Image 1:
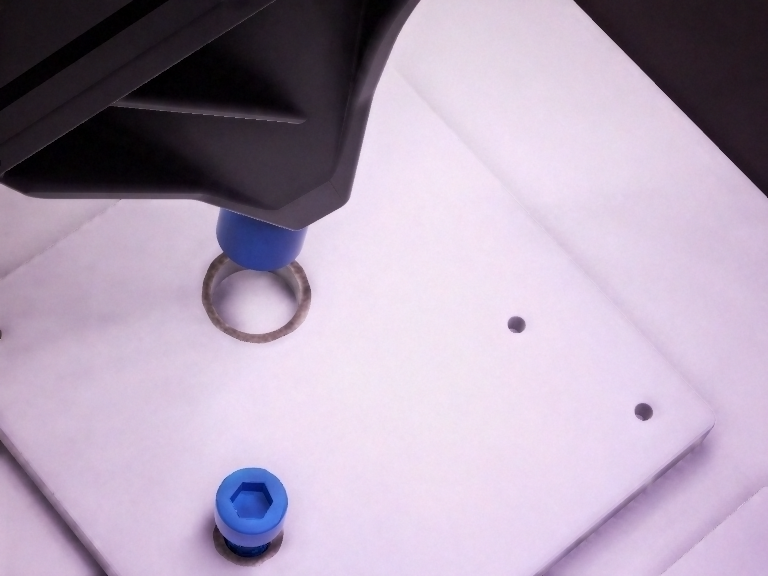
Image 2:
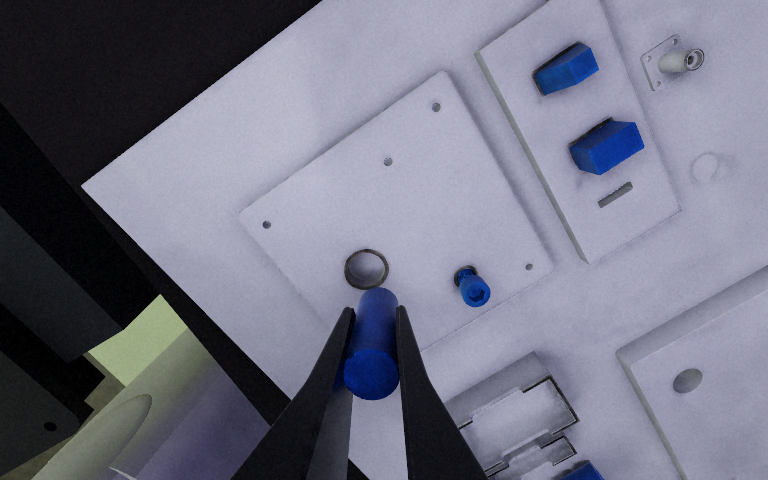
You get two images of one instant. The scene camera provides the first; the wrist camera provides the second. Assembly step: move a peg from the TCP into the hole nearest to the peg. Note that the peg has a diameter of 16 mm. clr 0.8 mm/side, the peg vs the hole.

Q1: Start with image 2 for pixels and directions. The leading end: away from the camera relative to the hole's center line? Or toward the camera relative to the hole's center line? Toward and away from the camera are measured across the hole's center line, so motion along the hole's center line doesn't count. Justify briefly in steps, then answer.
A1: Image 2: leading end at [378, 305], hole at [366, 270]
Image 1: leading end at [259, 234], hole at [255, 292]
Let g be the gap along the axis, d the offset away from image 2's camera, and s the offset to the right in image 2
s ≈ 3.7 mm
In image 2 it looks 14.5 mm out along the axis: 0.4 g + 0.91 d - 0.02 s = 14.5
In image 1 it looks 10.5 mm out along the axis: 0.42 g - 0.23 d - 0.88 s = 10.5
Solving: g = 33.5 mm, d = 1.3 mm
Answer: away

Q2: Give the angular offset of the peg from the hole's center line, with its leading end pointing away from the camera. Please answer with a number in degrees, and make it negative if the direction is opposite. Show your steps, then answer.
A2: Leading end at [378, 305]
30 mm back along its center line: [374, 342]
If it were straight, that would be at [384, 350]
The difference has a component of 8.6 px toward the camera
At about 2.62 px/mm, that's 8.6 / 2.62 = 3.3 mm
Its rear end leans asin(3.3 / 30) = 6° that way, so its leading end points away from the camera
Answer: +6

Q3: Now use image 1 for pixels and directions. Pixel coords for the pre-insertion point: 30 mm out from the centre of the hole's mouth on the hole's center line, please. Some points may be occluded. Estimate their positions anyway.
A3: [262, 223]

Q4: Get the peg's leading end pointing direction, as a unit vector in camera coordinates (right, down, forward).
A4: [-0.19, 0.52, 0.83]

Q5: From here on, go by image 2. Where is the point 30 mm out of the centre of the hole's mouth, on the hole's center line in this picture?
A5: [368, 300]

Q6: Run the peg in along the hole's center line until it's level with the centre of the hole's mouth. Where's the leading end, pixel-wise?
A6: [374, 271]

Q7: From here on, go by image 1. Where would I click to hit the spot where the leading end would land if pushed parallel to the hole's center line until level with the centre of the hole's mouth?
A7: [252, 310]

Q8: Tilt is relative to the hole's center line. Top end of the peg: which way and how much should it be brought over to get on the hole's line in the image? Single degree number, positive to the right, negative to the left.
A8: -5°

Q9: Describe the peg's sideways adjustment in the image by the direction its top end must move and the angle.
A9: Left, 5°

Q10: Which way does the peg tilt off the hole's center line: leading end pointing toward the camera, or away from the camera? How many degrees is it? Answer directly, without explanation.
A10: toward, 7°
